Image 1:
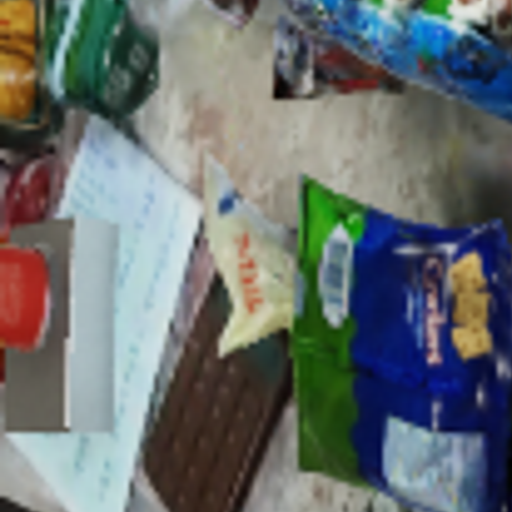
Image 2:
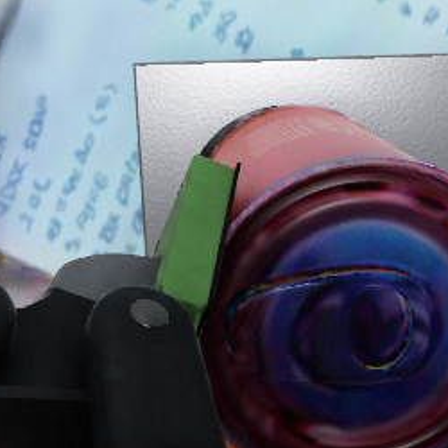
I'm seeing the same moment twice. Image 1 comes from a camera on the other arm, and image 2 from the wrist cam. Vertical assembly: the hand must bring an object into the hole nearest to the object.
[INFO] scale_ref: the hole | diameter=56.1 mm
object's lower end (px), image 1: x=31, y=299
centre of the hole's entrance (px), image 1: x=38, y=295
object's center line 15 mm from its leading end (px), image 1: x=10, y=297
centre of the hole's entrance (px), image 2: x=287, y=206
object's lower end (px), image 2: x=299, y=205
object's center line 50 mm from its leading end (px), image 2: x=330, y=260
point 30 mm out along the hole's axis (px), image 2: x=299, y=231
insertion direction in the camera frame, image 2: [-0.10, -0.14, 0.98]
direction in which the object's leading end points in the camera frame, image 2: [-0.12, -0.17, 0.98]
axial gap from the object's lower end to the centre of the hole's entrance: 6 mm
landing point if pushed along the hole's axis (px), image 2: x=297, y=201
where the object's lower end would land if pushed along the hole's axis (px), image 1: x=38, y=300
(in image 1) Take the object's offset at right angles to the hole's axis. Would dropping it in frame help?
No
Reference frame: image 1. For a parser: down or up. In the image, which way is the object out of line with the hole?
down
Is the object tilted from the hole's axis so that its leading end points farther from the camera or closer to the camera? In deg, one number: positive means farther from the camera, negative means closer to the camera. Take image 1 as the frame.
-2
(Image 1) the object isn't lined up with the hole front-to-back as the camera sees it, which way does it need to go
back, away from the camera
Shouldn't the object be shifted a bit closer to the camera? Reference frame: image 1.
No
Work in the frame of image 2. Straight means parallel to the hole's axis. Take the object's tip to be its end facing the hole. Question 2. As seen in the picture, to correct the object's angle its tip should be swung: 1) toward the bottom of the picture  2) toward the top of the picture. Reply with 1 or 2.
1
